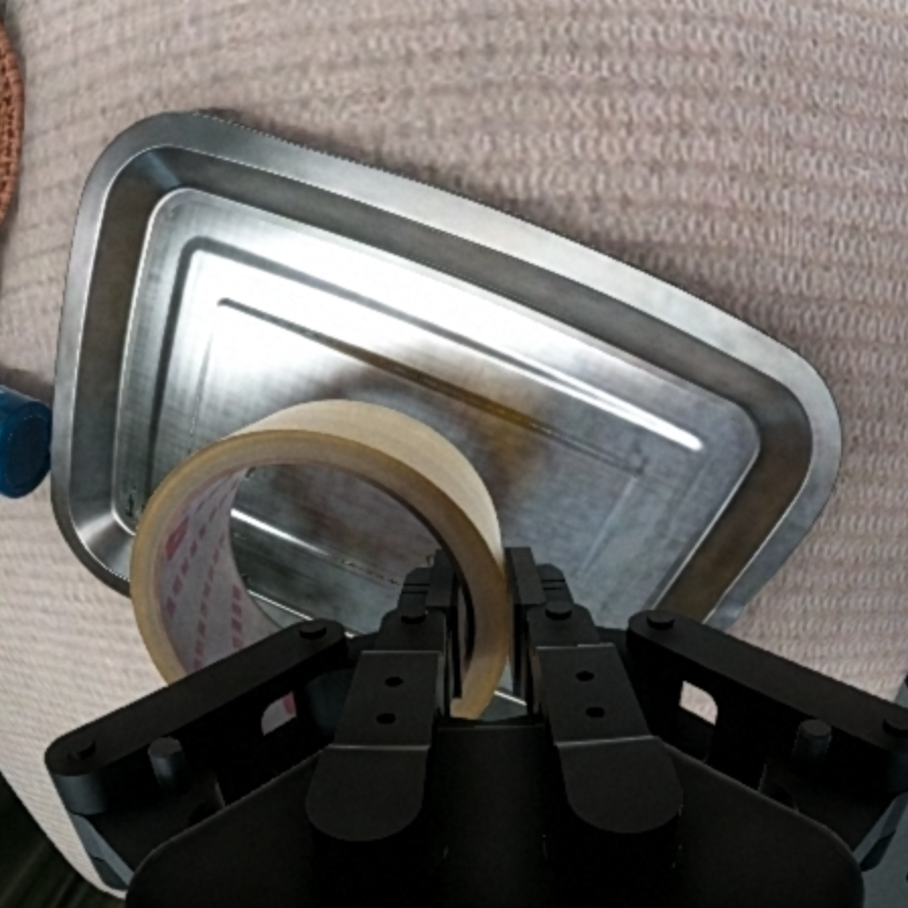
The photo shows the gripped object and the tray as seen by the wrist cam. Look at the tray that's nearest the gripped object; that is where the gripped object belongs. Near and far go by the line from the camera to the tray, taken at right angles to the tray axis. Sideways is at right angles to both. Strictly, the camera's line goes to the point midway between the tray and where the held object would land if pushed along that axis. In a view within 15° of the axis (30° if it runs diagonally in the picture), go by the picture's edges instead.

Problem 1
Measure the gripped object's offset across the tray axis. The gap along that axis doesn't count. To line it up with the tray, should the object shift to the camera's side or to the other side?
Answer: the camera's side

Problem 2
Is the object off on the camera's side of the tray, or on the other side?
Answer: the other side

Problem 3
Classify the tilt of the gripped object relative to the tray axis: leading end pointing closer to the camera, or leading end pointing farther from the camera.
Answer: Farther

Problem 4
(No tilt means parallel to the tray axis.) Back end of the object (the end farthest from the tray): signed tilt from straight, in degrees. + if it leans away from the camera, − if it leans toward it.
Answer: -14°

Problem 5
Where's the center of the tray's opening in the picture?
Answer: (372, 497)

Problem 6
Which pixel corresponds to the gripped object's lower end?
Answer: (347, 546)

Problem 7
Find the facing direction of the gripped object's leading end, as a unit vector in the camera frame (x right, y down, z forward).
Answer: [0.01, -0.24, 0.97]

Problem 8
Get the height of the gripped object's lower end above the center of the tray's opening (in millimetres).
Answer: 11.9

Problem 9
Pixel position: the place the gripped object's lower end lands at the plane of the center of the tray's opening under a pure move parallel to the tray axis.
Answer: (358, 527)

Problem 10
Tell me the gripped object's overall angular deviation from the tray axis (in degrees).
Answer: 14
